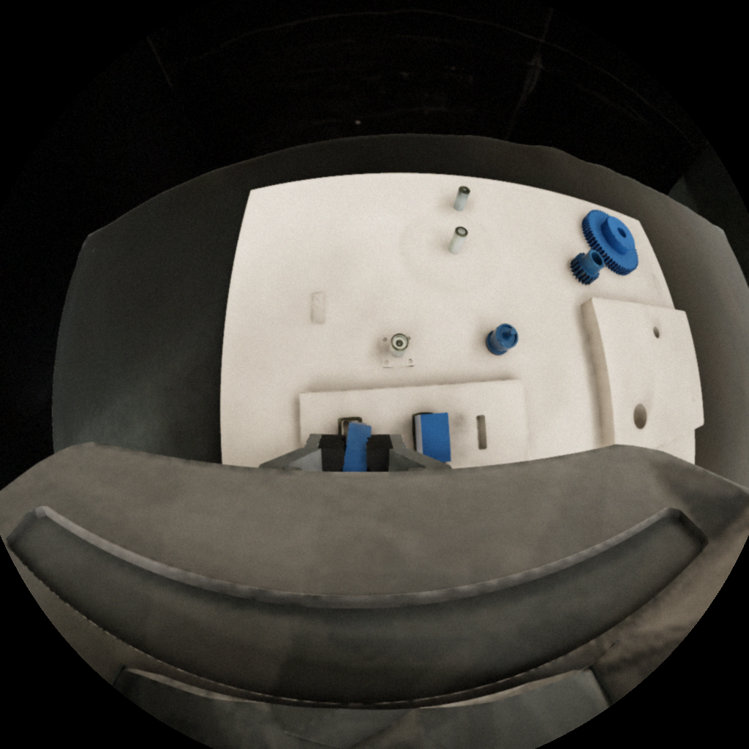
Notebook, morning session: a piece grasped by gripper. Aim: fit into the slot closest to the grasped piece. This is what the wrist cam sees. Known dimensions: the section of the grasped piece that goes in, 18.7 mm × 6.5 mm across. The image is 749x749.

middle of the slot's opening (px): [350, 442]
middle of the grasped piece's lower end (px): [356, 441]
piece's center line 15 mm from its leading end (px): [356, 452]
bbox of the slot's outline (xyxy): [340, 420, 361, 463]

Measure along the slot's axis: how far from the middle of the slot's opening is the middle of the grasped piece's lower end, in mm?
Hard to tell when looking along the axis: roughly 0 to 8 mm. A side view would settle it.
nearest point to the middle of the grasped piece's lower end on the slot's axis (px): [350, 442]
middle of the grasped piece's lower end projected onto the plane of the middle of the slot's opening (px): [356, 440]

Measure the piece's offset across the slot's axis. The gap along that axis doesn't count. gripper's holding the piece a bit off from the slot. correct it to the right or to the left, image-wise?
to the left

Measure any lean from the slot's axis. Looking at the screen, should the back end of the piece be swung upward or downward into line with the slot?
upward

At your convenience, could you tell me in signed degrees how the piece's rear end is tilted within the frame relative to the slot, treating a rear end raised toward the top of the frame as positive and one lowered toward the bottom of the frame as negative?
-14°

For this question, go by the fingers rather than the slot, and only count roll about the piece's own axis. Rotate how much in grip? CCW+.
+9°

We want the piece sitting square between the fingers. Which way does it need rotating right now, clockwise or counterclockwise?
It needs rotating counterclockwise, by 9°.

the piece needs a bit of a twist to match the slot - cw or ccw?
ccw

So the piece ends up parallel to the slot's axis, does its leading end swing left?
no

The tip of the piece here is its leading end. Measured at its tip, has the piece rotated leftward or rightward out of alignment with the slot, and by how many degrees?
Leftward, 4°
